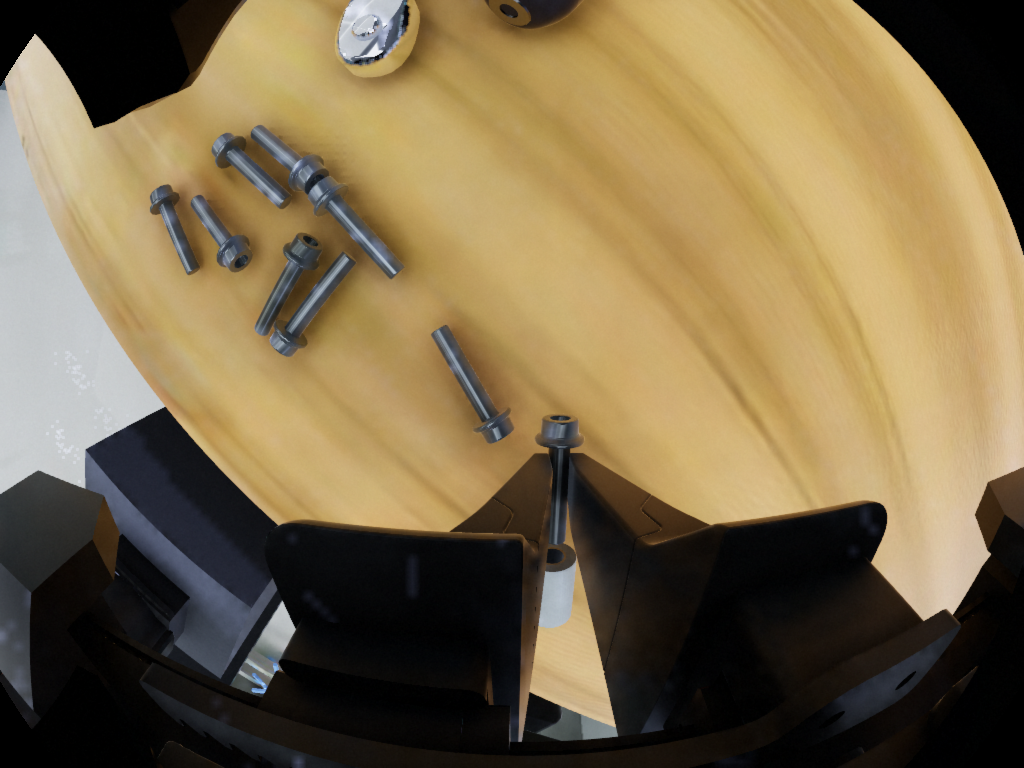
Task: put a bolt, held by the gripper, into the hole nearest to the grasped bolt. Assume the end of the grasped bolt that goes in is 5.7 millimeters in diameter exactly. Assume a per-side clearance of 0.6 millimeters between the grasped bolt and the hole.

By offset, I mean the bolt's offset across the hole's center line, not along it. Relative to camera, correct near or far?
Near

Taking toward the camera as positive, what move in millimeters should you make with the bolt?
1.5 mm

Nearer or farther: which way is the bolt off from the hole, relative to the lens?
Farther

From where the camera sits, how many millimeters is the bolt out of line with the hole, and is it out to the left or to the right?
0.7 mm, to the right

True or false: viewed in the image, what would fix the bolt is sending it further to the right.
False

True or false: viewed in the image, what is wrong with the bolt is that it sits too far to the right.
True

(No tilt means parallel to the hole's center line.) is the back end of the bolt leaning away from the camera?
yes

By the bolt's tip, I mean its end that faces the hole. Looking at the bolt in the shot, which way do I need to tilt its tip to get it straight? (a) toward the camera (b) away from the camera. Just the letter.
b
